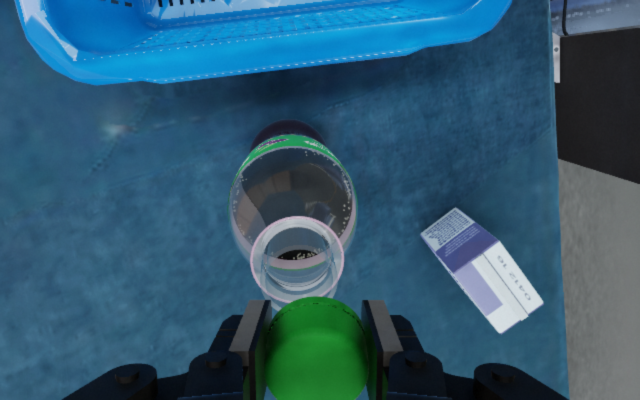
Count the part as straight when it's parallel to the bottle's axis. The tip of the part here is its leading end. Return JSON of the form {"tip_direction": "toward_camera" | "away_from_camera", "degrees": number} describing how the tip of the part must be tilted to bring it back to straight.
{"tip_direction": "away_from_camera", "degrees": 4}

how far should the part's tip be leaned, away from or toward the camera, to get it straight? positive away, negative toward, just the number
+4°

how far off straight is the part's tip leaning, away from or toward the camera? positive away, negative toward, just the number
-4°

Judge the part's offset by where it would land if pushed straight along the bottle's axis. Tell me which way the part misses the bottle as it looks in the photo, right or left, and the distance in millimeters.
Right, 3.4 millimeters

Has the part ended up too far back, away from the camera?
Yes

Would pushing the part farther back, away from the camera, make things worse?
Yes

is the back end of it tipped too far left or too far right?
left

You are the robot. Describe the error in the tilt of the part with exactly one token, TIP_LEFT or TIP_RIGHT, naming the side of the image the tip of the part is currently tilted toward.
TIP_RIGHT
